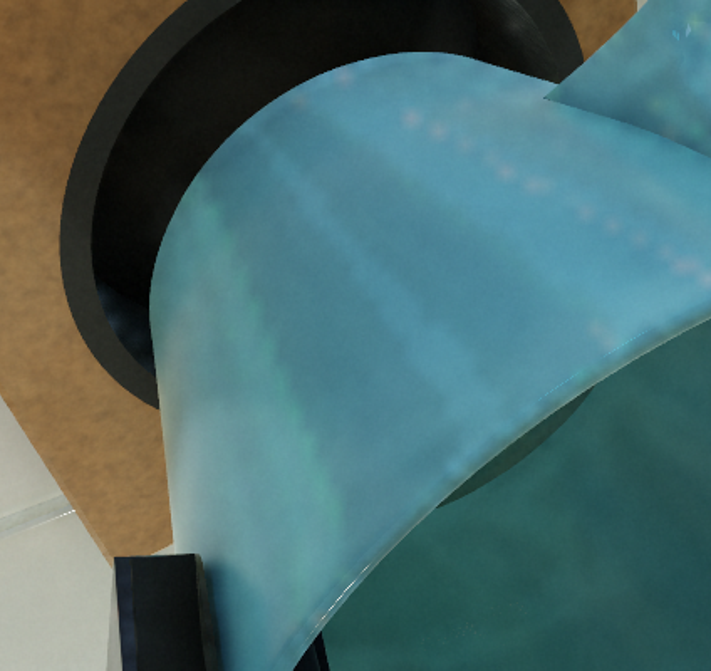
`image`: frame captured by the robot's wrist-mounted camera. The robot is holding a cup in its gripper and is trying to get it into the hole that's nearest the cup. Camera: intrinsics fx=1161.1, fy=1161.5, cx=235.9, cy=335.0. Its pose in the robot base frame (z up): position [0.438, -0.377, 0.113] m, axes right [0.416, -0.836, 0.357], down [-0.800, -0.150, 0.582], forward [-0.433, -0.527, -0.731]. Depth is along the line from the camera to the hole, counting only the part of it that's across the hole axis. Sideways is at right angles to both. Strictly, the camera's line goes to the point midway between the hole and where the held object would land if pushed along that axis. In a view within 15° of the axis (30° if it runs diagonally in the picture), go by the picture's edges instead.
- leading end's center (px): [360, 259]
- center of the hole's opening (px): [340, 209]
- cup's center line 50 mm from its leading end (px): [565, 510]
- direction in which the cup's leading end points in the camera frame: [-0.35, -0.58, 0.74]
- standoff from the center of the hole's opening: 9.6 mm
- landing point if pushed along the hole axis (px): [330, 223]
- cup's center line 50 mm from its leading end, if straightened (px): [567, 513]
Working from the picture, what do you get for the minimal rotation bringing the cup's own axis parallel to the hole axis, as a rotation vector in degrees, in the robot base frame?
[0, 0, 0]
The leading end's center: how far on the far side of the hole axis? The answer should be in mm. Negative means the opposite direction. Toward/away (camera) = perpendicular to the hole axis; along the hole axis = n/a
0.8
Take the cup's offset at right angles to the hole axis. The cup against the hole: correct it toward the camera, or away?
toward the camera
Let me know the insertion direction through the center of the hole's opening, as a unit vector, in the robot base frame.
[0.00, 0.00, -1.00]
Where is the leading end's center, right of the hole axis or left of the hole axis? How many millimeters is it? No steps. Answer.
left, 2.2 mm
